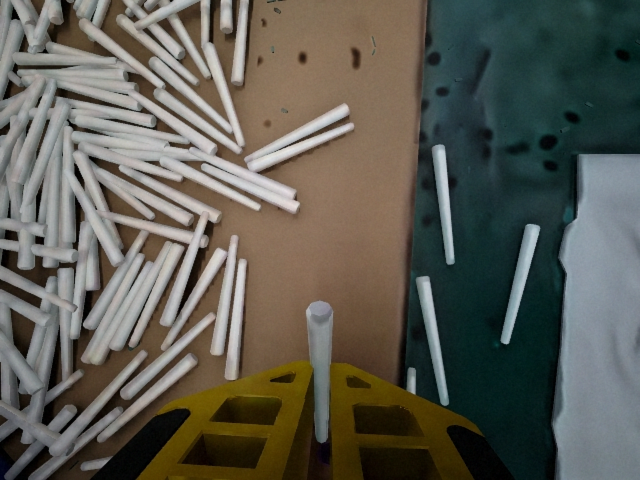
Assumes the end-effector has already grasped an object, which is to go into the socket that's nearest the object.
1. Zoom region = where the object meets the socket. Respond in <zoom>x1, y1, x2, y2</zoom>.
<zoom>250, 320, 410, 480</zoom>
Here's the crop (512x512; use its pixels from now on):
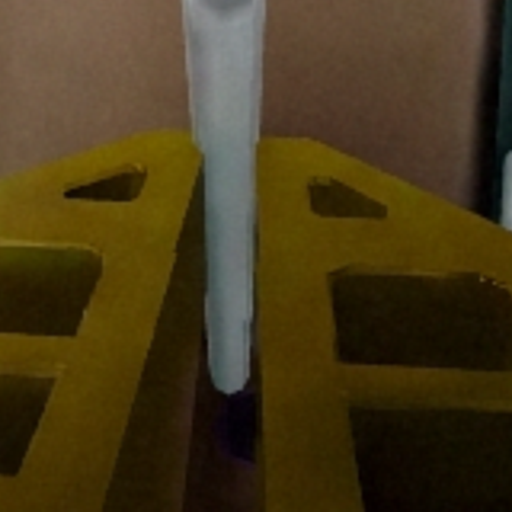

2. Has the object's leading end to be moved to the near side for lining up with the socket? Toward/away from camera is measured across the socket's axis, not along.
yes

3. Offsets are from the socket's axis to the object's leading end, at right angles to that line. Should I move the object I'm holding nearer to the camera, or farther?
I should move it nearer.

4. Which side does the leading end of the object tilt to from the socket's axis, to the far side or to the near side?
far side

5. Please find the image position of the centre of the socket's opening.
[253, 427]

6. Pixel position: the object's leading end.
[229, 379]

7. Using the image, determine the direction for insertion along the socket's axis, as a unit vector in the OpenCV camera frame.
[0.02, 0.89, 0.46]

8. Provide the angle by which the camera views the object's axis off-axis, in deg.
29°

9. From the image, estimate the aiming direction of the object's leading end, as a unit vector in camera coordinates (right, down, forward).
[0.01, 0.84, 0.54]

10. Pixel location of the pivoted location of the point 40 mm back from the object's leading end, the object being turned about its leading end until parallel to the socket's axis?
[222, 43]

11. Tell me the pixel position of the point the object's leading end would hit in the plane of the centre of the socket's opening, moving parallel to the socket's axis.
[229, 386]
